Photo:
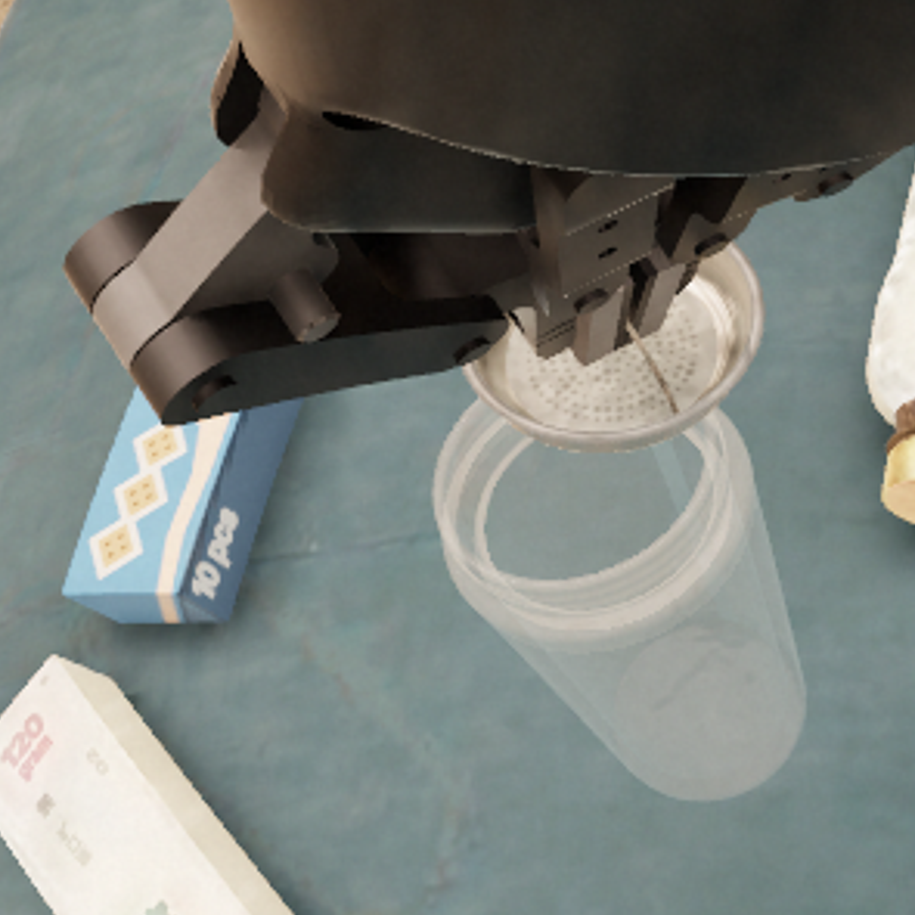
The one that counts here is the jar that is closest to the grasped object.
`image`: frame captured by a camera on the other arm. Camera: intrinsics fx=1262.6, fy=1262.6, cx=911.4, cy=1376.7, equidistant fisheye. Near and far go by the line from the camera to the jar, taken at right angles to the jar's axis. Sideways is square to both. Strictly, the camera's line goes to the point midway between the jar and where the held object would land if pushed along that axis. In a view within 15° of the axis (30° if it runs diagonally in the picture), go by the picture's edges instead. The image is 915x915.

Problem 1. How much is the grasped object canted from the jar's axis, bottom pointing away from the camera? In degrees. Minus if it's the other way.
+8
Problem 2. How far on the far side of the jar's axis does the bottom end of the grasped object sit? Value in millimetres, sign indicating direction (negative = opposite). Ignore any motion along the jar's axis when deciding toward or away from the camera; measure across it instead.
+3
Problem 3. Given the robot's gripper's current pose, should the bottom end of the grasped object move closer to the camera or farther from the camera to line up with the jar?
Closer
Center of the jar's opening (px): (570, 462)
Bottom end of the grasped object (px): (612, 352)
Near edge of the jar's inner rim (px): (618, 563)
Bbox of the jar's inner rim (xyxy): [442, 357, 704, 576]
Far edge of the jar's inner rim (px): (527, 370)
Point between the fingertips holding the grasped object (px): (593, 292)
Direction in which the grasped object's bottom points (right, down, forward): [-0.19, -0.31, 0.93]
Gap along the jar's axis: 27 mm
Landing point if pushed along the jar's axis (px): (639, 419)
